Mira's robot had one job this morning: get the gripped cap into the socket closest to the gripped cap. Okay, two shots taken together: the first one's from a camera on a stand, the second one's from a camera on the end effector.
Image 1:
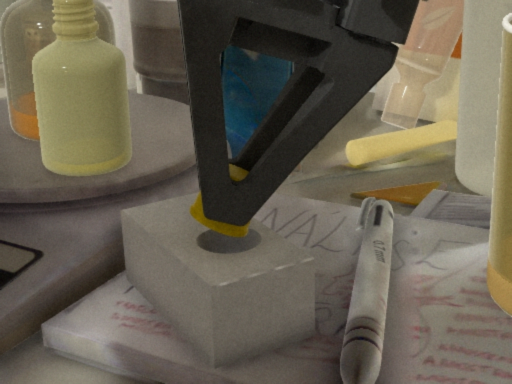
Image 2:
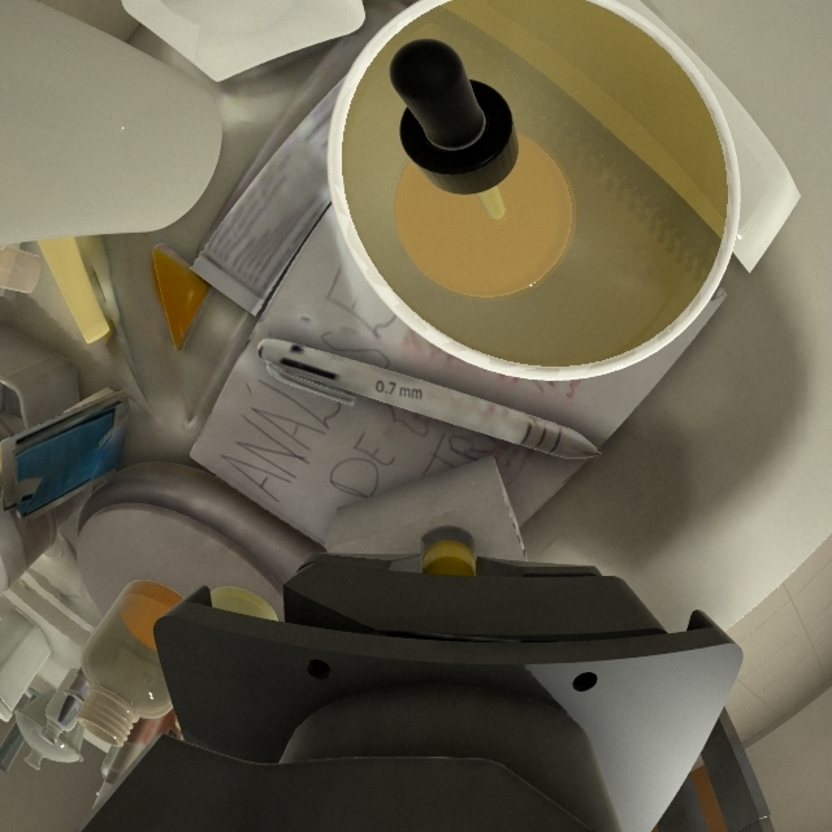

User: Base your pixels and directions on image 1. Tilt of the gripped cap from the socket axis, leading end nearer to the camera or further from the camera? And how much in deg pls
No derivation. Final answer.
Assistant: Nearer, 5°

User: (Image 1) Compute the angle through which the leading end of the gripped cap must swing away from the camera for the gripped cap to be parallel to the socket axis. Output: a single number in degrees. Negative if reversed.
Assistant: 5

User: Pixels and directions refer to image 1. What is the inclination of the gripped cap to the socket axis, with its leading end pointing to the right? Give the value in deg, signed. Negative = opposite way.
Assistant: -25

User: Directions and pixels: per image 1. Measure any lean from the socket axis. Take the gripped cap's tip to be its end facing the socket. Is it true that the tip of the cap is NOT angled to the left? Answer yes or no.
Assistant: no

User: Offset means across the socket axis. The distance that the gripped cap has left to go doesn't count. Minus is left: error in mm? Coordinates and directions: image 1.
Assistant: -3.5 mm

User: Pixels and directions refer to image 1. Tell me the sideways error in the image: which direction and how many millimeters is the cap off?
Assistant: Left, 3.5 mm
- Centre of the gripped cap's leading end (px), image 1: (218, 222)
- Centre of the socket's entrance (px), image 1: (229, 239)
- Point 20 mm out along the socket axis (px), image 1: (226, 186)
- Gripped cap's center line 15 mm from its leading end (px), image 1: (234, 183)
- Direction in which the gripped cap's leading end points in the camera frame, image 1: [-0.39, 0.88, 0.25]
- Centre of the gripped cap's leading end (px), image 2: (448, 566)
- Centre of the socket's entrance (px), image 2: (446, 548)
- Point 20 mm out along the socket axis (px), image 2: (448, 582)
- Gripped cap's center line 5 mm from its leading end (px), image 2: (448, 570)
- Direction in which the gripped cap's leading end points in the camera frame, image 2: [0.07, 0.05, 1.00]
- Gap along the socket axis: 7.2 mm
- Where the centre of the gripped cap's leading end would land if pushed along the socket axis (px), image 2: (447, 554)
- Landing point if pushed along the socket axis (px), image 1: (219, 240)

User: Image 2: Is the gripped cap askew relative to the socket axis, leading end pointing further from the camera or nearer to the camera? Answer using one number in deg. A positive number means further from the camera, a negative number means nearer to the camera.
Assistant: 26
